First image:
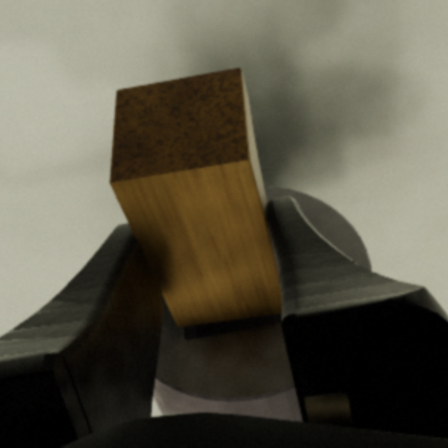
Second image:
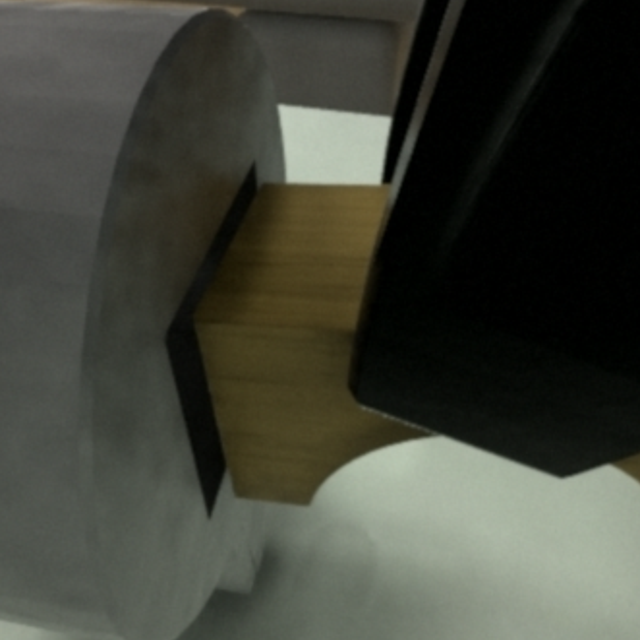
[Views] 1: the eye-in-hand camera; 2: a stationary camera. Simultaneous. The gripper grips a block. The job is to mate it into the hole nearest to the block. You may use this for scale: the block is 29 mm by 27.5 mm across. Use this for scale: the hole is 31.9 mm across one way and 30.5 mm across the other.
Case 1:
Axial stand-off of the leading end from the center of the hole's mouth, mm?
1.3 mm
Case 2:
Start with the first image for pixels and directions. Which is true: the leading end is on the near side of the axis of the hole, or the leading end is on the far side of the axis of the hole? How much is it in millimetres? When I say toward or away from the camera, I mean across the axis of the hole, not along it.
far side, 1.9 mm
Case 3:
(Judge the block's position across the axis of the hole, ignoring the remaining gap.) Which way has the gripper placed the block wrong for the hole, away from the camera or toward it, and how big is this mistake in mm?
Away from the camera, 1.9 mm.
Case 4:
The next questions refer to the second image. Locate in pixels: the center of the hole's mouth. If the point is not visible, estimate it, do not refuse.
(232, 339)
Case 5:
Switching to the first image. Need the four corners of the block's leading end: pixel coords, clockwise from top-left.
(176, 239), (279, 223), (290, 312), (176, 327)
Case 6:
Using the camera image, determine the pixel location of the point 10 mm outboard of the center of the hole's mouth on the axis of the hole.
(233, 256)
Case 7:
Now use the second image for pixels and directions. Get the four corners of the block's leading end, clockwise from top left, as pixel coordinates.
(263, 180), (281, 346), (233, 500), (191, 320)
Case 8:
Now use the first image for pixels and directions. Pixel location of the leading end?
(230, 273)
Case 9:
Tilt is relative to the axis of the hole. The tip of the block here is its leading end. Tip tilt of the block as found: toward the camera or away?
As found, the tip is tilted 4° away from the camera.
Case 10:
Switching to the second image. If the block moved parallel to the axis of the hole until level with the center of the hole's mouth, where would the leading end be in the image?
(238, 335)
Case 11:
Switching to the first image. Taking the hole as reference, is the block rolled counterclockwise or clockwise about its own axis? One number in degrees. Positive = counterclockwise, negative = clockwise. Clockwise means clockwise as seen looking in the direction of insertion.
-4
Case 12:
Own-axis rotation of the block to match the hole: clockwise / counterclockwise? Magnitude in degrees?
counterclockwise, 4°
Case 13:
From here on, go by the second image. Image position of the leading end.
(248, 337)
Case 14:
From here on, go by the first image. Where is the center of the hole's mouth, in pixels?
(240, 279)
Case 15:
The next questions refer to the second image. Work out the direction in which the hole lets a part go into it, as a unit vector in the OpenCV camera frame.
[-0.98, -0.12, 0.14]
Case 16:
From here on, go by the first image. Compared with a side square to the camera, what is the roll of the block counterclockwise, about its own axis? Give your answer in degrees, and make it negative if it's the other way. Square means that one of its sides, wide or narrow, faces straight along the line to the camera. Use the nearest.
-13
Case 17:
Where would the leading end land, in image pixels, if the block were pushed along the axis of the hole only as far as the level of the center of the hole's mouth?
(230, 276)
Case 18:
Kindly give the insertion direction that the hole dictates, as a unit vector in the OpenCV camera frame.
[0.23, 0.72, 0.65]
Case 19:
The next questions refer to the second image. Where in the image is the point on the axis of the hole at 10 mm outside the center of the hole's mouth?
(314, 349)
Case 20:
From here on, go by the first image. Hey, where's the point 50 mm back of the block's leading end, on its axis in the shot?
(186, 148)
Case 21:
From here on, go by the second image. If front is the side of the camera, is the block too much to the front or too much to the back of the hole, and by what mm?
Too much to the back, 2.8 mm.
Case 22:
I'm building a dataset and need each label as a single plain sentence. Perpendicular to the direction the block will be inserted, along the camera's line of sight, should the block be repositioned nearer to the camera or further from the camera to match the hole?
It should be repositioned nearer to the camera.
